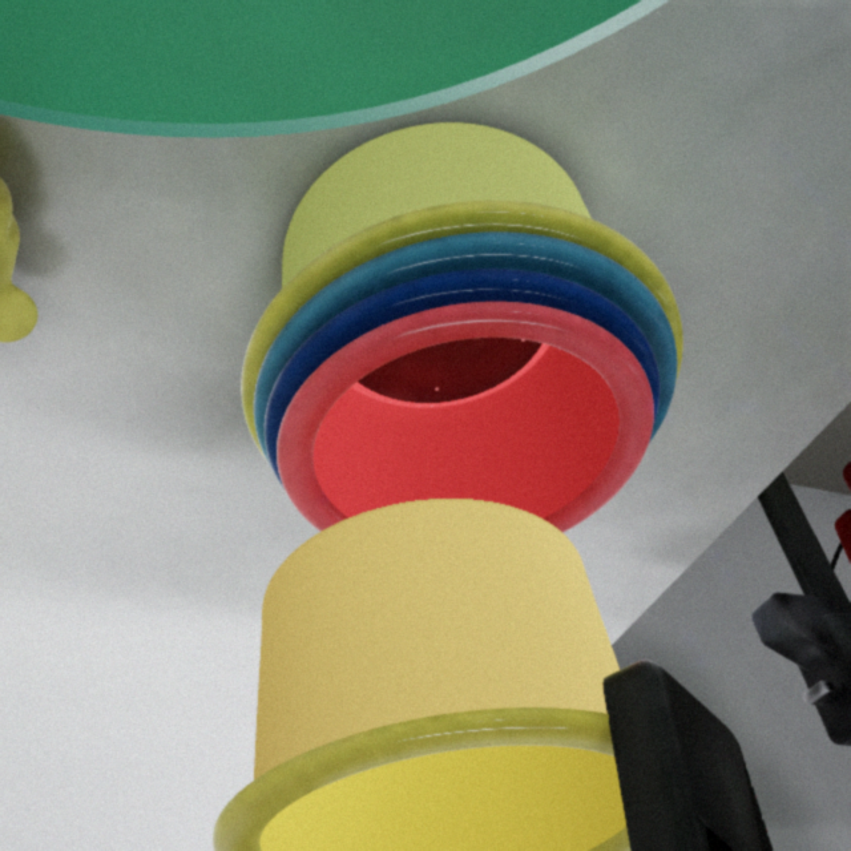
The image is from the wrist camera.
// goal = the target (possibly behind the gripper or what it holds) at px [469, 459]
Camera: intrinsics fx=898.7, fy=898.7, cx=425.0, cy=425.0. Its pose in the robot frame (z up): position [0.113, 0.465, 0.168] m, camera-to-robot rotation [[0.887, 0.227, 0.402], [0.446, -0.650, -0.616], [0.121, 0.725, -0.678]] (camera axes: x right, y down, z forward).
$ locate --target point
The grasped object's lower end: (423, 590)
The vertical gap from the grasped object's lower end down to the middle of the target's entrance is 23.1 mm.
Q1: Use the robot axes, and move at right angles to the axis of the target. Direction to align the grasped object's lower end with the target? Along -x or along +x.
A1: +x
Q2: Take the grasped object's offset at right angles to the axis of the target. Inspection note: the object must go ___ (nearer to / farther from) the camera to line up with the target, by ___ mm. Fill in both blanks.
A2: Nearer to, 4 mm
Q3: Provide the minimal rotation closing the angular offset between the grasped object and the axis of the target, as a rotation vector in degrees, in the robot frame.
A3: [1, 0, 0]
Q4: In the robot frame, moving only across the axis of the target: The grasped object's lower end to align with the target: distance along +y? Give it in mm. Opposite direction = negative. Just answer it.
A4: 10
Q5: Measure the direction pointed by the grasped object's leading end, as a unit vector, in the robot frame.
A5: [0.01, -0.02, -1.00]
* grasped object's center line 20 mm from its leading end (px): (439, 700)
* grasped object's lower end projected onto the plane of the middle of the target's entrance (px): (408, 484)
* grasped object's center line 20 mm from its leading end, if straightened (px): (439, 701)
